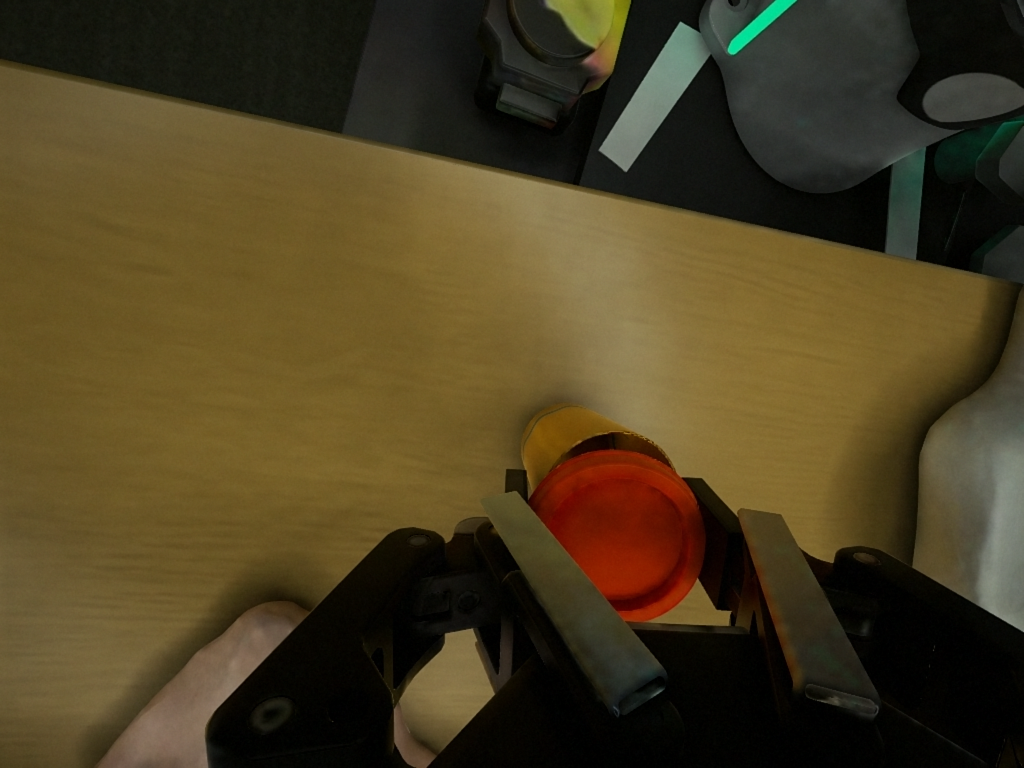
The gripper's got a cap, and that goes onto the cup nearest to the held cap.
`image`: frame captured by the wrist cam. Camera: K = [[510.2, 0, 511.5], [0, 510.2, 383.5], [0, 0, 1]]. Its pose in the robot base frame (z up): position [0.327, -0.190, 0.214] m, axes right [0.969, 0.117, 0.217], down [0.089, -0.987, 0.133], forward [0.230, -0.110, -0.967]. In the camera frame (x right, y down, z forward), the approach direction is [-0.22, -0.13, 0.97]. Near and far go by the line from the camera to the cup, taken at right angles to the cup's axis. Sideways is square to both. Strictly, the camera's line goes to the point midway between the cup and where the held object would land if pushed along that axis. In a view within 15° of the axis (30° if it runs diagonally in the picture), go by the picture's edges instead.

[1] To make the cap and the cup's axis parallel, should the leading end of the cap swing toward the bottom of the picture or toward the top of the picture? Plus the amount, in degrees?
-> Down, 10°
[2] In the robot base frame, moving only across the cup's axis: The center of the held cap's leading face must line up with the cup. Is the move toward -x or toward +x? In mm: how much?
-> +x, 3 mm
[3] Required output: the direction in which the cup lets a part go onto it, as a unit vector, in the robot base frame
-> [0.00, 0.00, -1.00]
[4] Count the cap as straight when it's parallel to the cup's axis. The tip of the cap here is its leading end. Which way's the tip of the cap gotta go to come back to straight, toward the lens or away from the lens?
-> Toward
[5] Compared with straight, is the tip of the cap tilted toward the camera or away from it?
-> The tip is tilted 6° away from the camera.
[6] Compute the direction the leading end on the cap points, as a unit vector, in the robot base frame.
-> [0.18, 0.08, -0.98]
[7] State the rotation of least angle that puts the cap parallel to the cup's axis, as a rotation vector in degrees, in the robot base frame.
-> [-5, 11, 0]
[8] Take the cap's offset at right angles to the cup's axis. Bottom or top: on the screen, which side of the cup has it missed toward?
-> bottom
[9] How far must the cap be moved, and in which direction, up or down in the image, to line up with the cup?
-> 8 mm up
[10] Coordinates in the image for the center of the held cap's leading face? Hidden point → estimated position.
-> [611, 534]
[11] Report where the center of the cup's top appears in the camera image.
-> [613, 501]
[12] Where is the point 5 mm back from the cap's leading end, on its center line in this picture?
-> [614, 543]
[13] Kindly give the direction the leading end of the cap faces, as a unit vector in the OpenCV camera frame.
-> [-0.03, -0.19, 0.98]
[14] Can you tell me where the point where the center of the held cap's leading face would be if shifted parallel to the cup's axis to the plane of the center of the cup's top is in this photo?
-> [601, 524]
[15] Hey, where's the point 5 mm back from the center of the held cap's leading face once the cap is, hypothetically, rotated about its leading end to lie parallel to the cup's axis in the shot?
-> [618, 541]
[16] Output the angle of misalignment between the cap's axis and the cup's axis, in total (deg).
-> 12°
